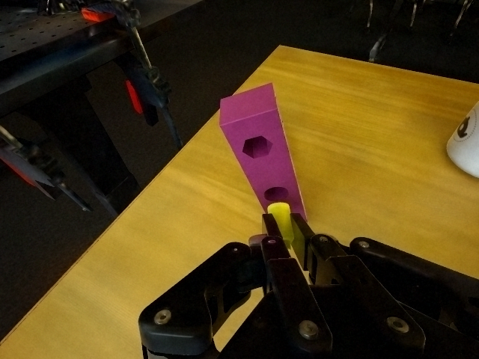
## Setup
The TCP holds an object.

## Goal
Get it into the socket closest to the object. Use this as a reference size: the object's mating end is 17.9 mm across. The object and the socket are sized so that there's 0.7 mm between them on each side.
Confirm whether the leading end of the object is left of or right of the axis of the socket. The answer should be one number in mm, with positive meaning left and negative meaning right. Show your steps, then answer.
Leading end at (278, 207), socket at (276, 194)
Gap along the axis ≈ 10.4 mm
Pushed straight in, it lands at (276, 195)
Its miss has a component of 0.3 px right
Scale that way ≈ 1.32 px/mm
Offset = 0.3 / 1.32 = 0.2 mm
Final answer: -0.2
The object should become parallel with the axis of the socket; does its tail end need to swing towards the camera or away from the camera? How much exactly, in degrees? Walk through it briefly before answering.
If it were straight, the object would be seen about 59° from end-on
It's seen about 65° from end-on
Its tail end leans 65 - 59 = 6° away from the camera, so its leading end points towards the camera
Final answer: towards, 6°
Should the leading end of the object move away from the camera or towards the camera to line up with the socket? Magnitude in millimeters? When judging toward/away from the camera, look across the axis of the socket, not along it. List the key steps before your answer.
Leading end at (278, 207), socket at (276, 194)
Gap along the axis ≈ 10.4 mm
Pushed straight in, it lands at (276, 195)
Its miss has a component of 1.2 px away from the camera
Scale that way ≈ 0.74 px/mm
Offset = 1.2 / 0.74 = 1.6 mm
Final answer: towards, 1.6 mm
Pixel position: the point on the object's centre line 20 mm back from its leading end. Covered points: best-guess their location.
(281, 233)
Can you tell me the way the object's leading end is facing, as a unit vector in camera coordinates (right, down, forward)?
[-0.03, -0.84, 0.54]
